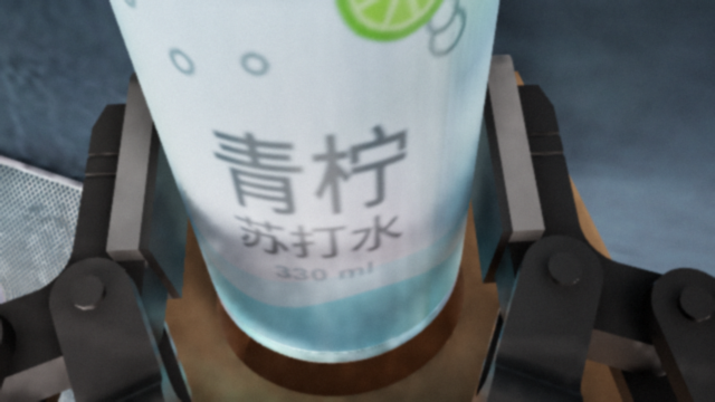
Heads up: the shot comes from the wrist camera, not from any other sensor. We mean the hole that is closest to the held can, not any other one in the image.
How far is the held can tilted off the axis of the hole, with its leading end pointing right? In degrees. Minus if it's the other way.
-1
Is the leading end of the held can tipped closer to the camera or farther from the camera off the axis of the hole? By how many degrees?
5° farther
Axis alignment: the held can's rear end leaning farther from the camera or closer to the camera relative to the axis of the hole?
closer
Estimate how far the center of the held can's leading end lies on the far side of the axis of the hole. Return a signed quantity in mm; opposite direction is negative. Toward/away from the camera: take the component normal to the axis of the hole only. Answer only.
+3.7
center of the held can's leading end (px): [336, 254]
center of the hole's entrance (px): [339, 283]
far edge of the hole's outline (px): [327, 195]
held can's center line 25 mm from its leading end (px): [329, 183]
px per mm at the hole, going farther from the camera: 3.5
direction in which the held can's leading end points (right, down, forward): [0.03, 0.62, 0.78]
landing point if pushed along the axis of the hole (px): [338, 270]
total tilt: 5°
